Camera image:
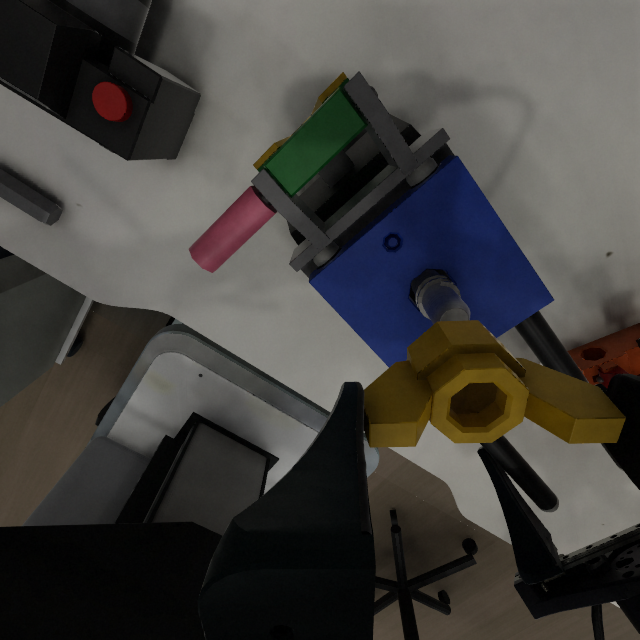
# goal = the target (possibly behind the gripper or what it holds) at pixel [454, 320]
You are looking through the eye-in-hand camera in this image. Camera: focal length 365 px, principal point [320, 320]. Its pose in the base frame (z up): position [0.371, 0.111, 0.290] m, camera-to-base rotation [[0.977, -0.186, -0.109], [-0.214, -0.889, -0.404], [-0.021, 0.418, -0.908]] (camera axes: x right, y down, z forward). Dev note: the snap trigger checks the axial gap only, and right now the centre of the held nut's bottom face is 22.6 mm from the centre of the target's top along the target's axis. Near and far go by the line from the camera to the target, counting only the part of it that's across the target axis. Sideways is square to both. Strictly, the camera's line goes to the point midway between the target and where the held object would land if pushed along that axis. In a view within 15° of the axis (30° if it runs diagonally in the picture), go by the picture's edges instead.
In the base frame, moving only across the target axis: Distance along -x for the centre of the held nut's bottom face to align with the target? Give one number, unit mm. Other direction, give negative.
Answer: -8.0

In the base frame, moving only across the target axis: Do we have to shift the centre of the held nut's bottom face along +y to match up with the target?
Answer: yes

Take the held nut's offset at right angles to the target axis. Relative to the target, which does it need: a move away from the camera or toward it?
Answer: toward

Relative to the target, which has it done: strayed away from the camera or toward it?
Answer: away

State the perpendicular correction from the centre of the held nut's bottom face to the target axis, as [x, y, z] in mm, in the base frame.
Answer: [8.0, 4.7, 0.0]

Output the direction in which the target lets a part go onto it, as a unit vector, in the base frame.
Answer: [0.00, 0.00, -1.00]

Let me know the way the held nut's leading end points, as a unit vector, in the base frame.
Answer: [0.01, -0.01, -1.00]

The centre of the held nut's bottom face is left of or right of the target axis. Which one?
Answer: left

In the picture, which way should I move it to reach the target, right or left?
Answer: right

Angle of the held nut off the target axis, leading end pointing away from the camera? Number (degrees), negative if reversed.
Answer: +1

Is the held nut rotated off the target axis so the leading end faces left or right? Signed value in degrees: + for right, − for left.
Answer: 0
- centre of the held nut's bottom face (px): [452, 361]
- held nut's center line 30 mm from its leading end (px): [482, 414]
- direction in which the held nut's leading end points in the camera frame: [0.03, -0.41, 0.91]
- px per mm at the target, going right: 2.5
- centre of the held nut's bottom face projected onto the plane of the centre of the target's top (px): [436, 334]
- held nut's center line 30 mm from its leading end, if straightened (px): [483, 415]
